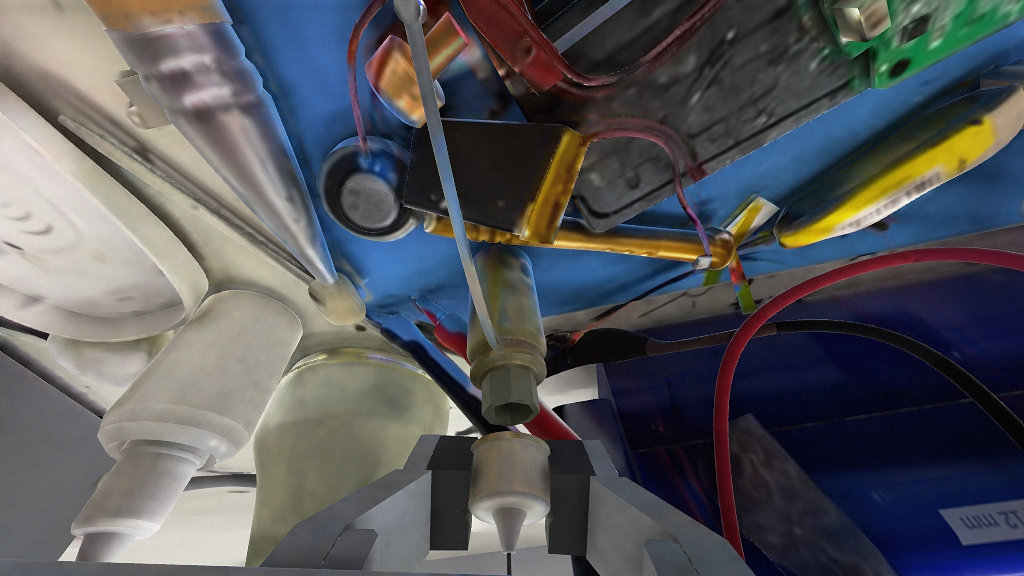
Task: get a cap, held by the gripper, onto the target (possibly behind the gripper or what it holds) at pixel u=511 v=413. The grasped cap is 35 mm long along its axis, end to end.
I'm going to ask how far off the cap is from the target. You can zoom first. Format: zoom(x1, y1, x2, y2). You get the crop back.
zoom(370, 306, 640, 576)
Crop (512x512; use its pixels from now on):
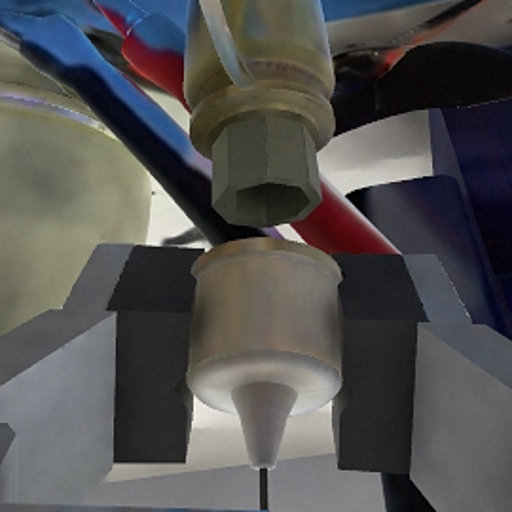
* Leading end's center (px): (265, 279)
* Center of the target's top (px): (267, 203)
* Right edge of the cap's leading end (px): (341, 278)
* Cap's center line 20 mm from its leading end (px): (262, 476)
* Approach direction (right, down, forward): [-0.07, -0.68, 0.73]
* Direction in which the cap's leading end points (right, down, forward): [0.01, -0.58, 0.81]
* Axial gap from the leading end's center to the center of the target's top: 5 mm
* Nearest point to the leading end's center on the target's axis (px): (270, 246)
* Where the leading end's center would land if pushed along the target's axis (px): (263, 238)
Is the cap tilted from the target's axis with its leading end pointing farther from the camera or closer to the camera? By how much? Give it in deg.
Farther, 7 degrees
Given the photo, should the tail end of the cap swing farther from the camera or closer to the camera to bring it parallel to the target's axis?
Farther
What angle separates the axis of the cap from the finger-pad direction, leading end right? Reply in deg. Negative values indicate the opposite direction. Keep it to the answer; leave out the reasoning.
0
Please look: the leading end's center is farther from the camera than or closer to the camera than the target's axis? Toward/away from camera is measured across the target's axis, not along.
Farther
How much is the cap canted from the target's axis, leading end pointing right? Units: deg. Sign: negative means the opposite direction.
4
